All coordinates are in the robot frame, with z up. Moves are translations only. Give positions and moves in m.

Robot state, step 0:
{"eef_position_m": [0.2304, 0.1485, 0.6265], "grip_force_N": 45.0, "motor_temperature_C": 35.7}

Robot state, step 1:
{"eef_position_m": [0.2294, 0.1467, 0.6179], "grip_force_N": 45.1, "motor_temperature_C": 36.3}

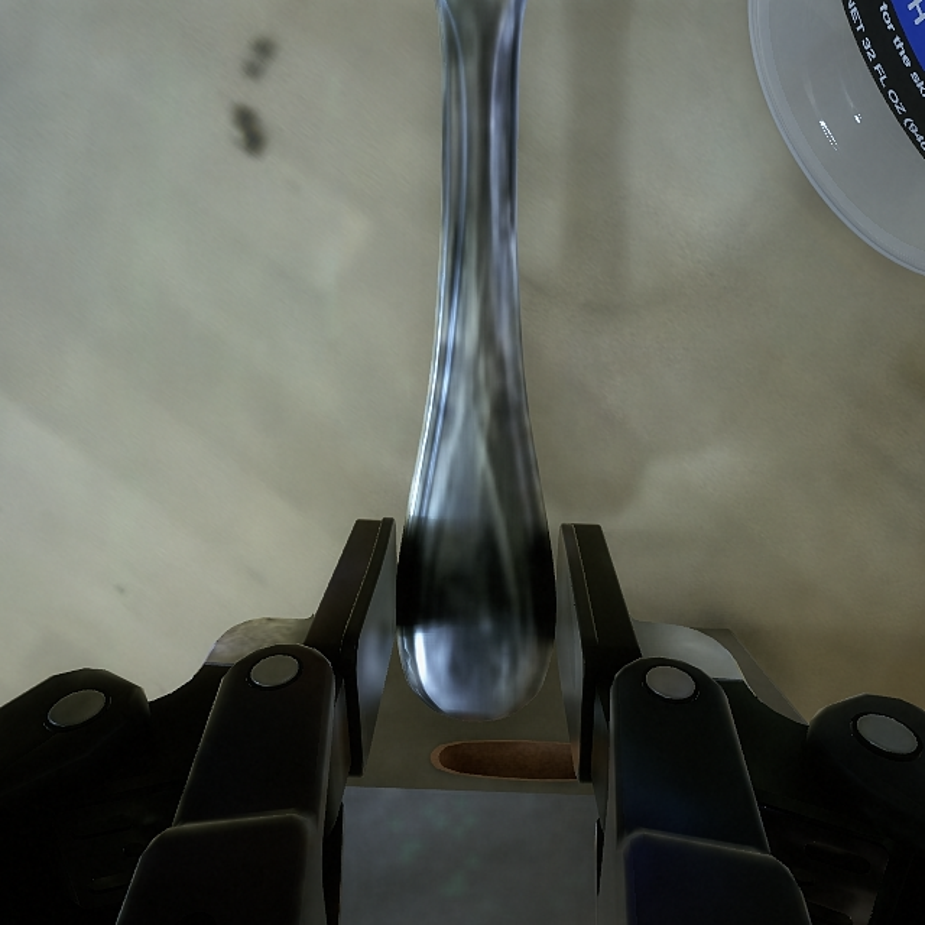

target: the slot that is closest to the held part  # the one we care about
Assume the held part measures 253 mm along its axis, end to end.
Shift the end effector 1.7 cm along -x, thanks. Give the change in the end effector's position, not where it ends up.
[-0.0170, 0.0000, 0.0000]

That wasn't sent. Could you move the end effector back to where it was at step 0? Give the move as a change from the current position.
[0.0010, 0.0018, 0.0086]
